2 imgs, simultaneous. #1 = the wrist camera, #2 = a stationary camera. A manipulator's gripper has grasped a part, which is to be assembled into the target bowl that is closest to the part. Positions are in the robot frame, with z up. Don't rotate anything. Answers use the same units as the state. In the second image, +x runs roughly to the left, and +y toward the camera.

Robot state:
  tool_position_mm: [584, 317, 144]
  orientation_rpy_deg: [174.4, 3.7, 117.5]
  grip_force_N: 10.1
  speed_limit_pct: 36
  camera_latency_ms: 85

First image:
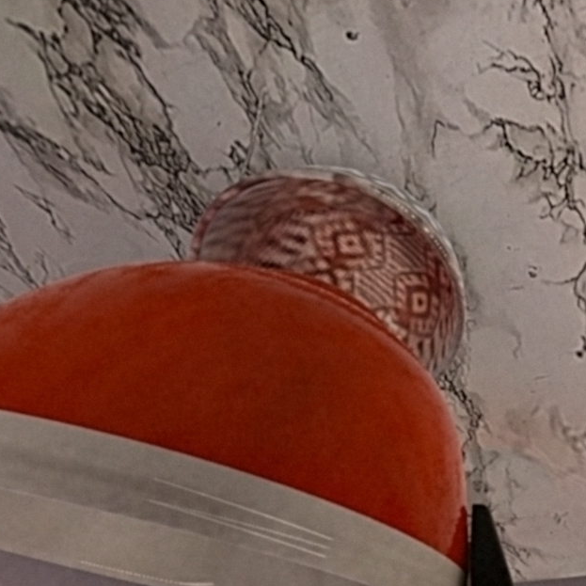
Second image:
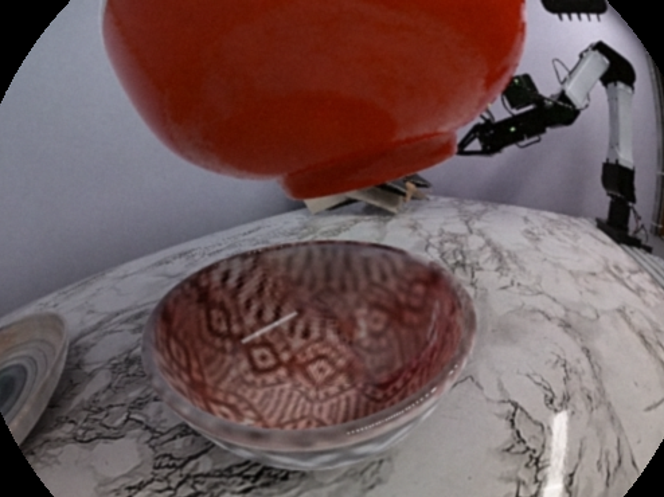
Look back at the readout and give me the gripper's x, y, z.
[584, 317, 144]
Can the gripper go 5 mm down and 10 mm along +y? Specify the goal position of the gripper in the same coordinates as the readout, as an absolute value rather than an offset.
[584, 327, 139]
